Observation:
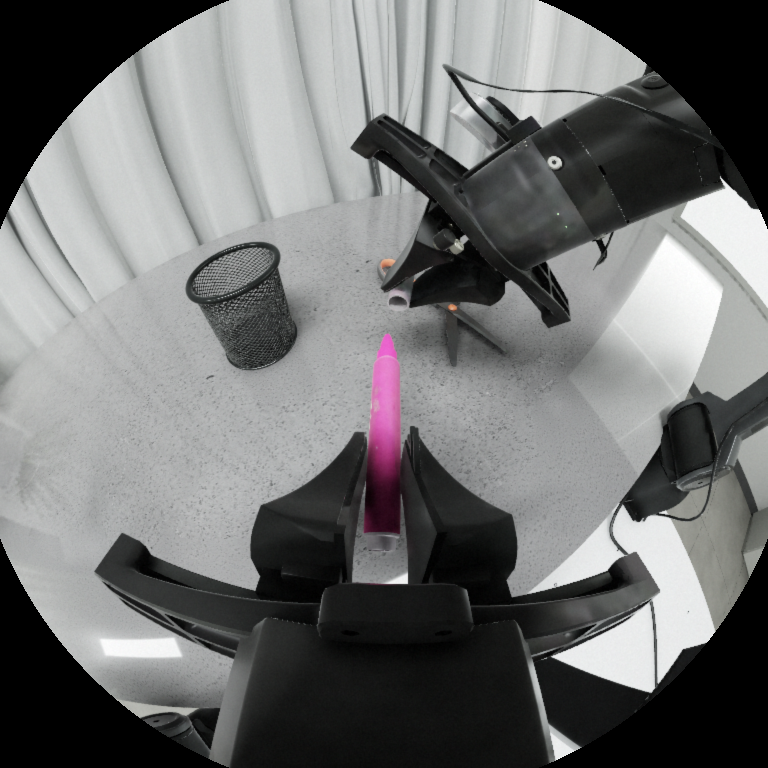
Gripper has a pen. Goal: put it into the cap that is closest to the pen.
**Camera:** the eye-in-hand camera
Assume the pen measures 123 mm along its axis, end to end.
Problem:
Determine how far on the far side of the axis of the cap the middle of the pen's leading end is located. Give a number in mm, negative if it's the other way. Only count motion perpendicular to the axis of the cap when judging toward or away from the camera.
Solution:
4.5
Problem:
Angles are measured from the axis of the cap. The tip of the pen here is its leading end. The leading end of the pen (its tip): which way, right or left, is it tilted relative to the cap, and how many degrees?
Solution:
Left, 8°
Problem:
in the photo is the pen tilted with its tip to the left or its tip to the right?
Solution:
left
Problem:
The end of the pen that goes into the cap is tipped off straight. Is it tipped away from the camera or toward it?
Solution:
away
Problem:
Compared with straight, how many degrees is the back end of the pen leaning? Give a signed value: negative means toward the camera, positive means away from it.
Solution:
-8°
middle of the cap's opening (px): [397, 303]
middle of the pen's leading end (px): [387, 334]
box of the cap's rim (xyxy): [388, 296, 407, 310]
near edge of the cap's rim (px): [399, 296]
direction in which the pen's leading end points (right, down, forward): [0.03, -0.80, 0.61]
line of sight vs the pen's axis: 43 degrees
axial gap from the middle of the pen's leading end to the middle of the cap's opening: 24.8 mm
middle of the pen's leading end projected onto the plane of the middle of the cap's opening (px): [393, 307]
